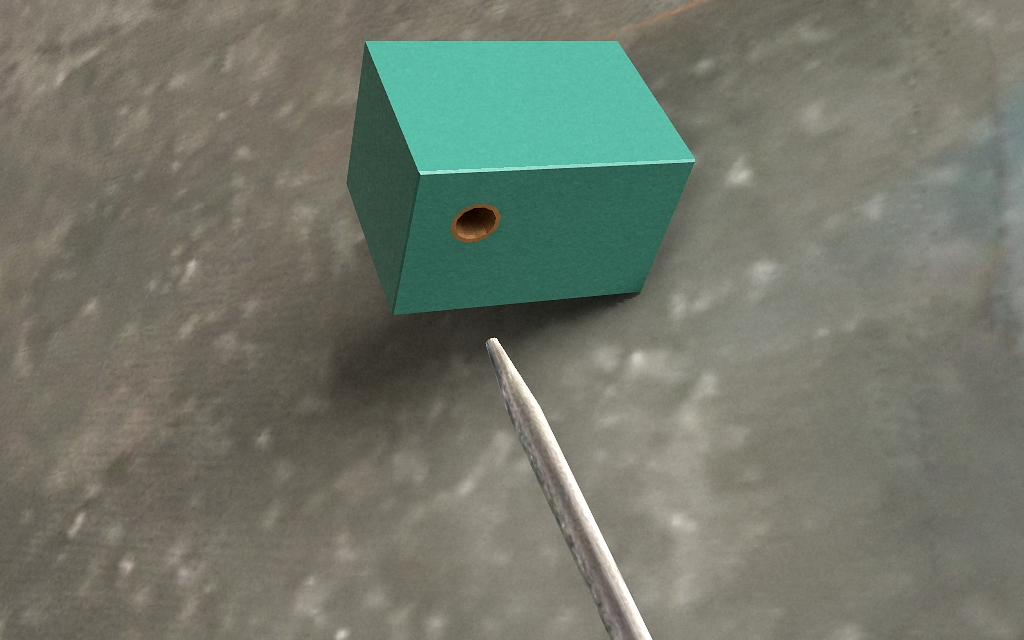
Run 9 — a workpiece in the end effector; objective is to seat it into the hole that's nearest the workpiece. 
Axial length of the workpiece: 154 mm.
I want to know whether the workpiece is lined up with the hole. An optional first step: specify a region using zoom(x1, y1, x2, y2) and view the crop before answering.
zoom(300, 190, 630, 520)
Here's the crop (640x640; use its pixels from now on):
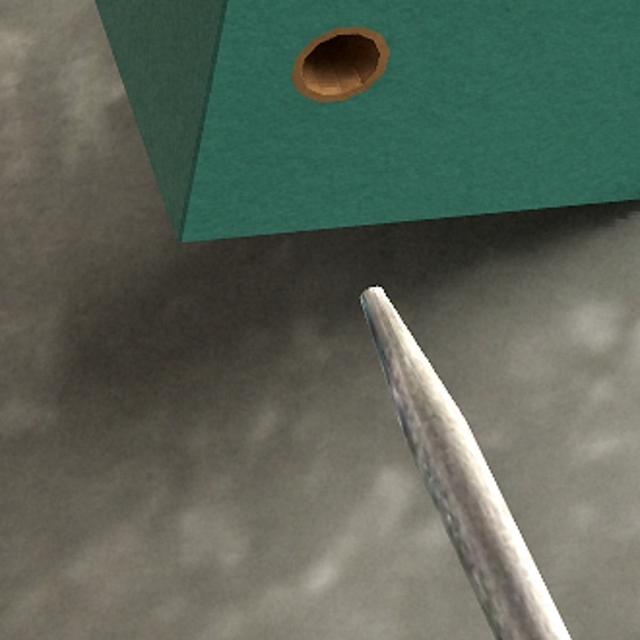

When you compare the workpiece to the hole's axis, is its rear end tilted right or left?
right

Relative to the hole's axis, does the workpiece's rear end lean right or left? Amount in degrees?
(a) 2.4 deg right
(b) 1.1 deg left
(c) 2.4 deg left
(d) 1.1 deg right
a

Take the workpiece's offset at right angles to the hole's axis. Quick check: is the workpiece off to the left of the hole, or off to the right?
It's off to the left.

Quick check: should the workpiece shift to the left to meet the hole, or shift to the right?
It should shift to the right.

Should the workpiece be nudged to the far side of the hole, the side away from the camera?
Yes

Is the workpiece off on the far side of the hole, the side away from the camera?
No

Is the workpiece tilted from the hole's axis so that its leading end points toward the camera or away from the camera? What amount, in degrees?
8.0 deg toward

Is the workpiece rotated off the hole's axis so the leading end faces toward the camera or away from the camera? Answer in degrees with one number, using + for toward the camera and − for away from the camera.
+8.0

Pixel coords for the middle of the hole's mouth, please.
[340, 64]

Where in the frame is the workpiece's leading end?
[371, 294]

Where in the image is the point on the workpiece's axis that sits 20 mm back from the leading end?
[467, 497]

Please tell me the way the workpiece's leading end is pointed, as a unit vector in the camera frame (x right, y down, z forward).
[-0.38, -0.78, 0.50]

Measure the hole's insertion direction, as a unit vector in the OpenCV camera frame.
[-0.32, -0.73, 0.61]

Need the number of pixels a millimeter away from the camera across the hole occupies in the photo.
7.6

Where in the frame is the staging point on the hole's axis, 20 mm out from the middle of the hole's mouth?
[409, 222]

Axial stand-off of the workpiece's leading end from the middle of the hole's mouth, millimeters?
27 mm

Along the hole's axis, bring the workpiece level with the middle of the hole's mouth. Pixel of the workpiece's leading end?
[280, 73]
